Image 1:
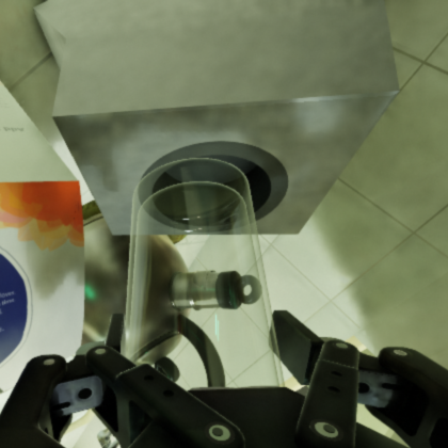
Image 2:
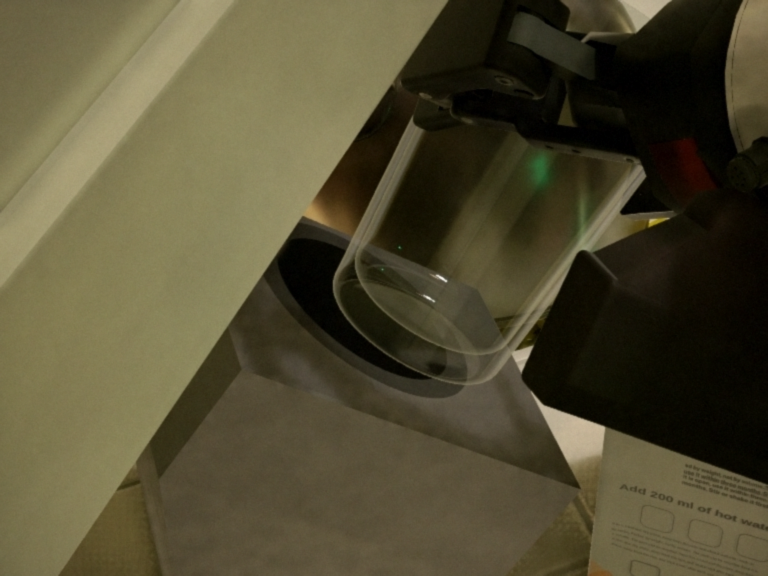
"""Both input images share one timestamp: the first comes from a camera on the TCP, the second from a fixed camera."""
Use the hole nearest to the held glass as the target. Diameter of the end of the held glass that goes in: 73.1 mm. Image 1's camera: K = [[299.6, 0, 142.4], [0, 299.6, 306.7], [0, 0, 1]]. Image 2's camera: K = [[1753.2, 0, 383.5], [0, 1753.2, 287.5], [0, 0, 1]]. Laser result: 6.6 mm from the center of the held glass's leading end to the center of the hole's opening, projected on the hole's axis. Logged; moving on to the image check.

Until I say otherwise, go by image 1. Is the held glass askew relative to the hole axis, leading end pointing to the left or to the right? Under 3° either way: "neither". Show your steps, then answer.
Leading end at (188, 192)
50 mm back along its center line: (193, 271)
If it were straight, that would be at (185, 269)
The difference has a component of 7.8 px to the right
At about 1.76 px/mm, that's 7.8 / 1.76 = 4.4 mm
Its back end leans asin(4.4 / 50) = 5° that way, so its leading end points to the left
Answer: left
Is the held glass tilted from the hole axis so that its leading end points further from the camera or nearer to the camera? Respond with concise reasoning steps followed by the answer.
If it were straight, the held glass would be seen about 55° from end-on
It's seen about 59° from end-on
Its back end leans 59 - 55 = 4° further from the camera, so its leading end points nearer to the camera
Answer: nearer
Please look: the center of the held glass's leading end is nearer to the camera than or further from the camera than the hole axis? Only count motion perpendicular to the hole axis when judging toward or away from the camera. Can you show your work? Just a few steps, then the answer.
Image 1: leading end at (188, 192), hole at (209, 197)
Image 2: leading end at (412, 330), hole at (363, 307)
Let g be the gap along the axis, d the offset away from image 1's camera, and s the offset to the right in image 1
s ≈ -12.7 mm
In image 1 it looks -3.3 mm out along the axis: 0.82 g + 0.57 d + 0.02 s = -3.3
In image 2 it looks 19.1 mm across the axis (right is positive): -0.59 d - 0.81 s = 19.1
Solving: g = 6.7 mm, d = -14.9 mm
Answer: nearer
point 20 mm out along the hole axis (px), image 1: (208, 224)
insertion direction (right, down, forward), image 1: [0.08, -0.97, 0.24]
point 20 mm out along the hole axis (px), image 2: (394, 267)
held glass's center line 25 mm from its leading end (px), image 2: (445, 275)
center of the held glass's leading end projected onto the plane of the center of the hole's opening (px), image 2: (401, 343)
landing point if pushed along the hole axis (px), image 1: (189, 183)
